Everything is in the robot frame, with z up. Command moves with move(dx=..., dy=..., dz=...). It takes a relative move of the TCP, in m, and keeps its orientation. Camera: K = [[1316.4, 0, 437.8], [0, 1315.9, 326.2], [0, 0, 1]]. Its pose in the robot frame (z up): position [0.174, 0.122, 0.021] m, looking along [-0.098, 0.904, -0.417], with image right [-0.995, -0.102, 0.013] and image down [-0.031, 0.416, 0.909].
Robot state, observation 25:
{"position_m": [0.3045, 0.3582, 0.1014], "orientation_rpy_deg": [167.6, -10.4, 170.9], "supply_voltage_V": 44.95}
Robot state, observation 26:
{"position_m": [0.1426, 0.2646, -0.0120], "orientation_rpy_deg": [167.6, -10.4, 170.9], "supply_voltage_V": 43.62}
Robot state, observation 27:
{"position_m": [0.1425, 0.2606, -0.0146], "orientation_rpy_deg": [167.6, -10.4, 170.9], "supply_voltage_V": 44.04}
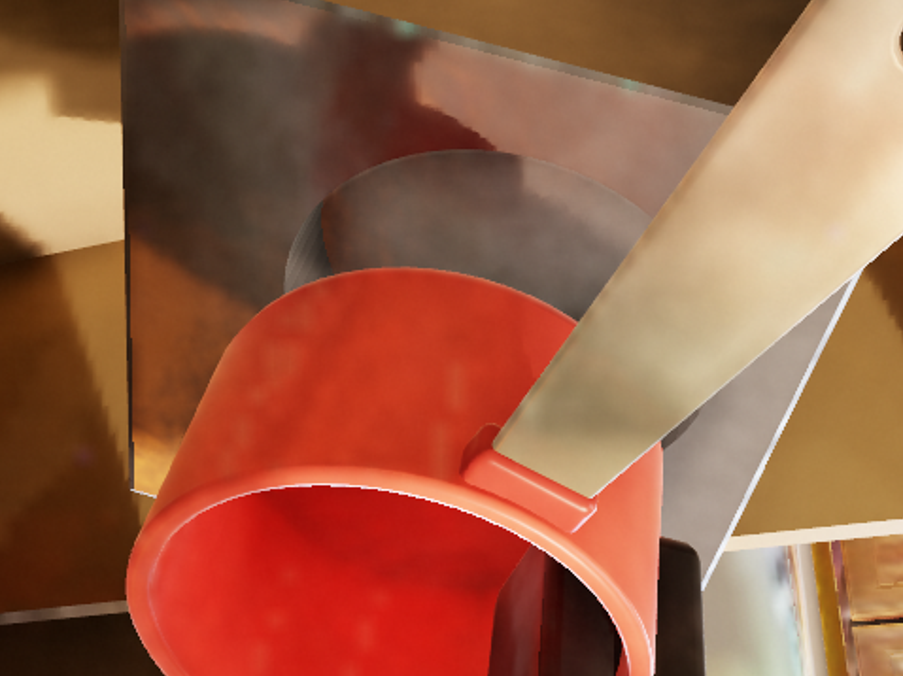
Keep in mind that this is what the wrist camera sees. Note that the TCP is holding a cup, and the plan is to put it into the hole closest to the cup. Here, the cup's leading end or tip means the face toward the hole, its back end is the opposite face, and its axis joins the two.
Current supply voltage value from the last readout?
44.04 V
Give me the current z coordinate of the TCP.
-0.0146 m
